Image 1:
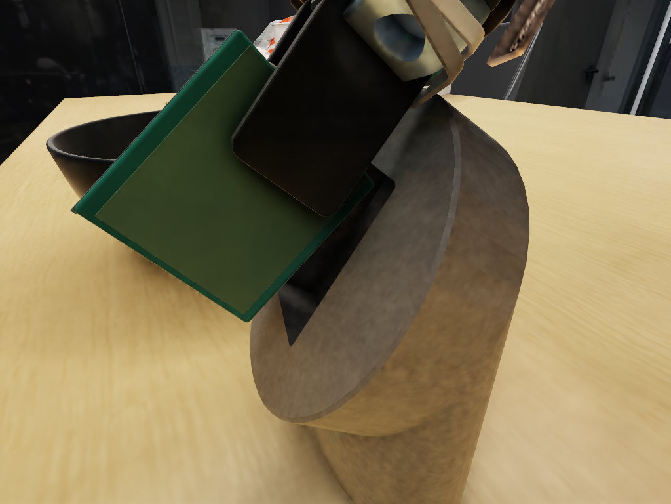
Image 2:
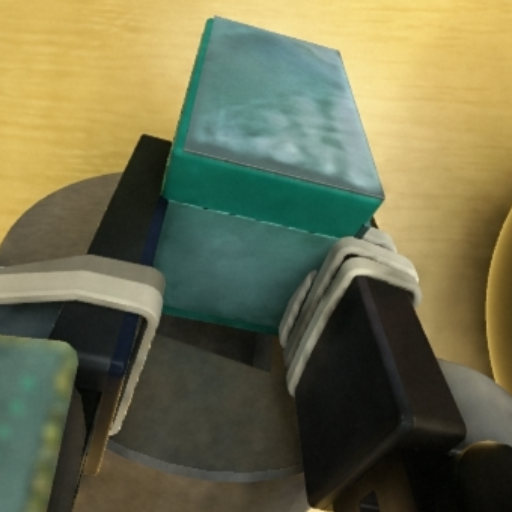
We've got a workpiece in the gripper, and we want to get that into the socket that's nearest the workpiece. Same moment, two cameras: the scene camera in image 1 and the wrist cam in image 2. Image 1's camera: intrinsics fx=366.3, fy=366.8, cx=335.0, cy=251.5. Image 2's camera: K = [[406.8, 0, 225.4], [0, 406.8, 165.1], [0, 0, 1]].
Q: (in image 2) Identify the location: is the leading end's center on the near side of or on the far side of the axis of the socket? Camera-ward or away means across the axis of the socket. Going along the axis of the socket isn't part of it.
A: far side
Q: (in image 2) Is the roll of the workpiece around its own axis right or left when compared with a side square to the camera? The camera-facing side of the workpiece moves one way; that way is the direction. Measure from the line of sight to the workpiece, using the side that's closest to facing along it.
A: right
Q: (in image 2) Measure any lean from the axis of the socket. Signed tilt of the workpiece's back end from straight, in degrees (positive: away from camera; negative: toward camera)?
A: -16°
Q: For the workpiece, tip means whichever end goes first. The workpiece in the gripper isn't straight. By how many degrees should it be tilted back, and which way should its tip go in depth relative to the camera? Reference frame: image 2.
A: 16°, tip toward the camera
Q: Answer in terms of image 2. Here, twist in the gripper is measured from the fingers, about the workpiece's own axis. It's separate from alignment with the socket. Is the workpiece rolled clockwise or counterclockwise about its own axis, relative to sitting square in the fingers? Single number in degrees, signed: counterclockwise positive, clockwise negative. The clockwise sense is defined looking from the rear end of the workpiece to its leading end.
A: +1
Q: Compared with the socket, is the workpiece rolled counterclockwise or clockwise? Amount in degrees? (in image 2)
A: counterclockwise, 9°
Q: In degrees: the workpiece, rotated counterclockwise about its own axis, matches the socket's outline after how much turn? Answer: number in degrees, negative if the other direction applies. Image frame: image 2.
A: -9
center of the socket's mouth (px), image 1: (323, 241)
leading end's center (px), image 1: (296, 236)
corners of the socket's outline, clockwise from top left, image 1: (352, 148), (398, 183), (290, 348), (274, 279)
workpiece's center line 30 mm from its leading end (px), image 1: (191, 143)
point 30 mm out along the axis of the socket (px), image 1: (202, 186)
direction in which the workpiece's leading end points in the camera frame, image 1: [0.65, 0.59, 0.48]
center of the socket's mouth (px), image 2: (208, 264)
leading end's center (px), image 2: (220, 236)
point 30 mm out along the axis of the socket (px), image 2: (251, 137)
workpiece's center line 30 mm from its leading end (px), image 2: (264, 124)
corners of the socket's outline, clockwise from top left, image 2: (170, 196), (278, 232), (270, 373), (98, 314)
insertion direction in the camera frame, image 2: [-0.28, 0.87, 0.41]
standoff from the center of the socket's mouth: 6 mm
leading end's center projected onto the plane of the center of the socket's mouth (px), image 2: (212, 259)
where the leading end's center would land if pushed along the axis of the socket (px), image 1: (319, 246)
